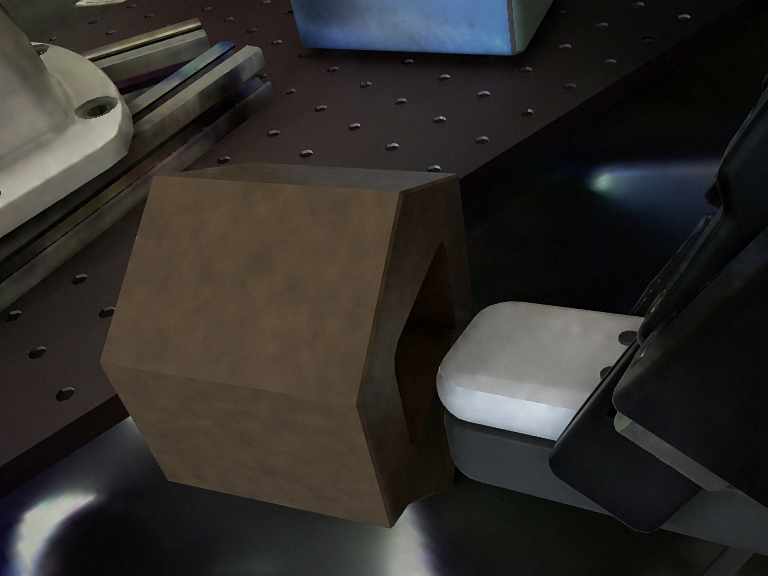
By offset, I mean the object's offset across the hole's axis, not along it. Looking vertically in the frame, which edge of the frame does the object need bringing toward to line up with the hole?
The top edge
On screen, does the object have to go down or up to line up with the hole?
Up
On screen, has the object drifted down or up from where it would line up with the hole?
Down
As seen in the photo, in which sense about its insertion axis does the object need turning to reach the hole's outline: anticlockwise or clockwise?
anticlockwise
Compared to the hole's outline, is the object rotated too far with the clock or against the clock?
with
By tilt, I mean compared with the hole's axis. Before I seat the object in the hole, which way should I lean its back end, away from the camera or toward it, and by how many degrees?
Away from the camera, by 11.3 degrees.
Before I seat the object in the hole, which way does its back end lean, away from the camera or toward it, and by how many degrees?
Toward the camera, by 11.3 degrees.
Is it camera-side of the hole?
No.
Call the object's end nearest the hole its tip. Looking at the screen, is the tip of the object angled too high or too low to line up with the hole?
Too high
